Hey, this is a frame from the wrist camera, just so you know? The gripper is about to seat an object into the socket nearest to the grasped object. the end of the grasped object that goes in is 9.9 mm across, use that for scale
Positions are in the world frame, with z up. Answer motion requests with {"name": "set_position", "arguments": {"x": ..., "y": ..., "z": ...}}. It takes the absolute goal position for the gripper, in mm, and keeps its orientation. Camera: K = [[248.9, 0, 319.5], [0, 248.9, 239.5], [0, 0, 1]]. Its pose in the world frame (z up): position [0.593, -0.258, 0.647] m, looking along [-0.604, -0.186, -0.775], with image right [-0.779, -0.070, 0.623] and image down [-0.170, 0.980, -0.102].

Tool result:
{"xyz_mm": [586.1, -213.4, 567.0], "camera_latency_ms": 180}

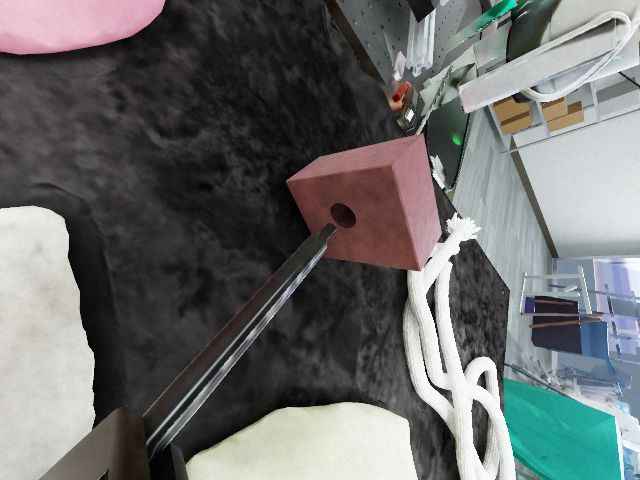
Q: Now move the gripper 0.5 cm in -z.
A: {"name": "set_position", "arguments": {"x": 586.1, "y": -213.4, "z": 562.0}}

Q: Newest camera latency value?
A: 180 ms
